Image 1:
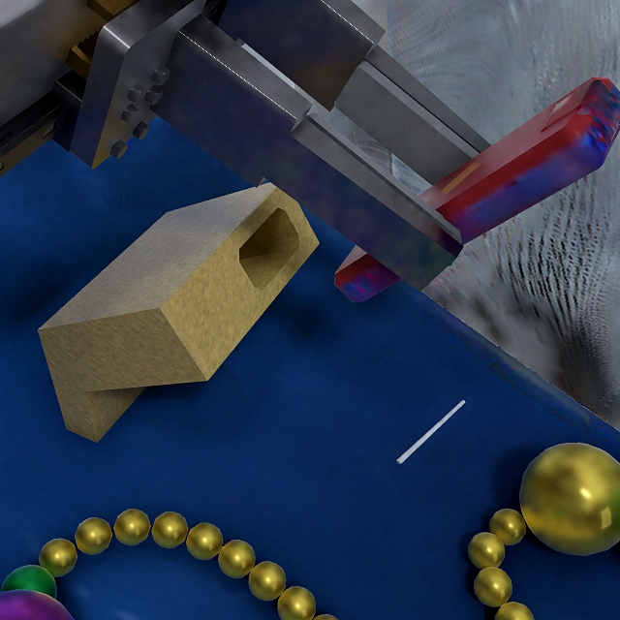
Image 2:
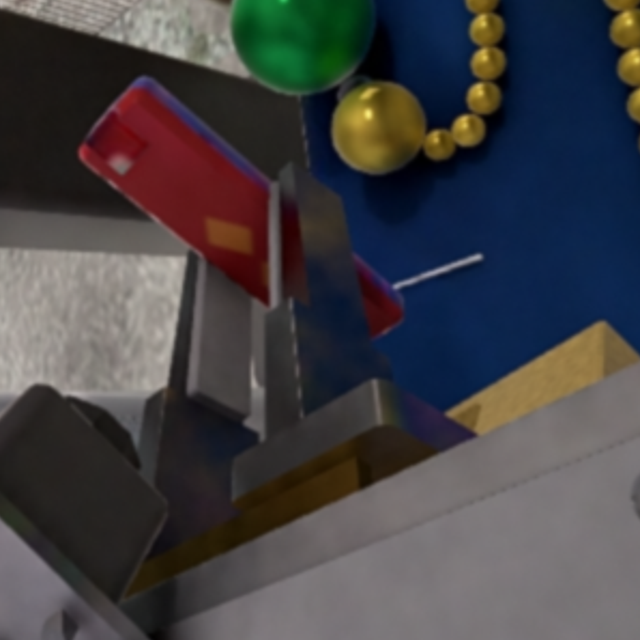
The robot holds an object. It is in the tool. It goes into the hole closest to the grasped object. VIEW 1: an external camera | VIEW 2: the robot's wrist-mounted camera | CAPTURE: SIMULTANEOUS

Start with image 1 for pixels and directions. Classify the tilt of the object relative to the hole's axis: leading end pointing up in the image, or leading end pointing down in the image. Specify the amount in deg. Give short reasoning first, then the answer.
Leading end at (359, 268)
50 mm back along its center line: (493, 185)
If it were straight, that would be at (538, 235)
The difference has a component of 58.1 px up in the image
At about 4.53 px/mm, that's 58.1 / 4.53 = 12.8 mm
Its back end leans asin(12.8 / 50) = 15° that way, so its leading end points down in the image
Final answer: Down, 15°
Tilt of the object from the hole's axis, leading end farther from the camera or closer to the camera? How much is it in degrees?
Farther, 14°
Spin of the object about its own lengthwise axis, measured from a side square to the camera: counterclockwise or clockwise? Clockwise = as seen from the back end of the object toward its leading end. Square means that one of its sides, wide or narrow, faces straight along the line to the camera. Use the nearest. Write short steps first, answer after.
Across its leading end, its midline runs from (347, 256) to (371, 280)
Square to the camera, that would run from (350, 253) to (368, 283)
So it's rolled about 17° counterclockwise
Final answer: Counterclockwise
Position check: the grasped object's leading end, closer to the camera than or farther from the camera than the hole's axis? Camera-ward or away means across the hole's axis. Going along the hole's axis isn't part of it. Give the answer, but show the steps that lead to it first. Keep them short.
Image 1: leading end at (359, 268), hole at (270, 248)
Image 2: leading end at (370, 332), hole at (433, 442)
Let g be the gap along the axis, d the offset away from image 1's camera, and s the offset downward in image 1
s ≈ 10.3 mm
In image 1 it looks 21.8 mm out along the axis: 0.76 g + 0.65 d - 0.02 s = 21.8
In image 2 it looks 27.1 mm out along the axis: 0.94 g + 0.29 d + 0.16 s = 27.1
Solving: g = 26.0 mm, d = 3.4 mm
Final answer: Farther
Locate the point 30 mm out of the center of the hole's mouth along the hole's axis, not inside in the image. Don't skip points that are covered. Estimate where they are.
(357, 228)
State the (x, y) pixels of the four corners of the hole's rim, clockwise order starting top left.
(281, 203), (303, 242), (259, 295), (234, 253)
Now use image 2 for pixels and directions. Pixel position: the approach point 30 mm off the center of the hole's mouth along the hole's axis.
(340, 345)
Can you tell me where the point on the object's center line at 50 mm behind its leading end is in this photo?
(215, 202)
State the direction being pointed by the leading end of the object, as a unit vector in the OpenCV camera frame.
[0.75, 0.61, 0.27]
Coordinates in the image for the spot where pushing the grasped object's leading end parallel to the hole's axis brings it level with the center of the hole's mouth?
(447, 412)
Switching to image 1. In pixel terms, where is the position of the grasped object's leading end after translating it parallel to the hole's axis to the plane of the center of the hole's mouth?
(285, 282)
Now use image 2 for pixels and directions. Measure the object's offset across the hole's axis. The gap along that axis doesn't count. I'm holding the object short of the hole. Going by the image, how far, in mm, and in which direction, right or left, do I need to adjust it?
7.2 mm, left
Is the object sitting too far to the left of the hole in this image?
No
